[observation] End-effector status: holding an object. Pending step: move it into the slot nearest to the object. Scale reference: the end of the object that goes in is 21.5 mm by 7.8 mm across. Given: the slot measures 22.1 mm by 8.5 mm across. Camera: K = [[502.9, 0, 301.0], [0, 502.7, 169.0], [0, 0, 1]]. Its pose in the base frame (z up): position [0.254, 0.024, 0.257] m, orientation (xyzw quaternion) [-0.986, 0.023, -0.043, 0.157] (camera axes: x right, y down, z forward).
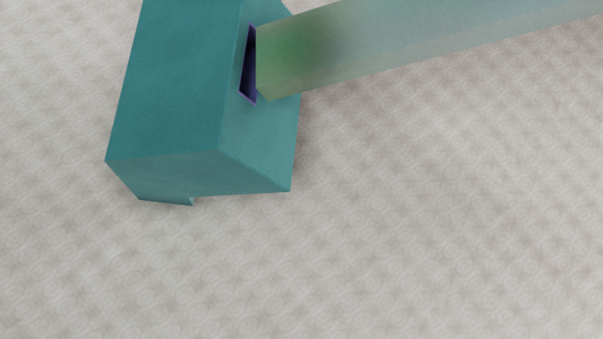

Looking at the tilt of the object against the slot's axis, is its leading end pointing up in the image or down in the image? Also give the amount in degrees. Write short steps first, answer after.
Leading end at [261, 63]
50 mm back along its center line: [432, 14]
If it were straight, that would be at [430, 30]
The difference has a component of 15.6 px up in the image
At about 4.04 px/mm, that's 15.6 / 4.04 = 3.9 mm
Its tail end leans asin(3.9 / 50) = 4° that way, so its leading end points down in the image
=> 4° down

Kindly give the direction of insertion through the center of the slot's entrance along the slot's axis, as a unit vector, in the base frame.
[-0.83, 0.14, -0.54]

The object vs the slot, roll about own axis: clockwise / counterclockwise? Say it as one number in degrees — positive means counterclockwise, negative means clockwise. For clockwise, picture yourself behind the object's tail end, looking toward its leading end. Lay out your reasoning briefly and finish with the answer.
Across its leading end, its midline runs from [260, 34] to [261, 94]
Matched to the slot, that would run from [260, 34] to [262, 95]
So it's rolled about 1° clockwise
=> -1

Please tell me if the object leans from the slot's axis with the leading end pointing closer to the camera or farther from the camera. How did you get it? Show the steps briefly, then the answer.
If it were straight, the object would be seen about 59° from end-on
It's seen about 70° from end-on
Its tail end leans 70 - 59 = 11° farther from the camera, so its leading end points closer to the camera
=> closer

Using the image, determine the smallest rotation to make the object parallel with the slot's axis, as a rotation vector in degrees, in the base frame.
[4, -7, -8]
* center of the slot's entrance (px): [252, 63]
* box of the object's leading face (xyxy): [254, 27, 267, 101]
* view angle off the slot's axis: 58°
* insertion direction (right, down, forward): [-0.88, 0.07, 0.48]
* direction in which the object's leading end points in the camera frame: [-0.93, 0.19, 0.32]
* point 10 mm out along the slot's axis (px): [281, 57]
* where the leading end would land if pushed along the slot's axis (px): [254, 65]
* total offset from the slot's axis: 0.9 mm
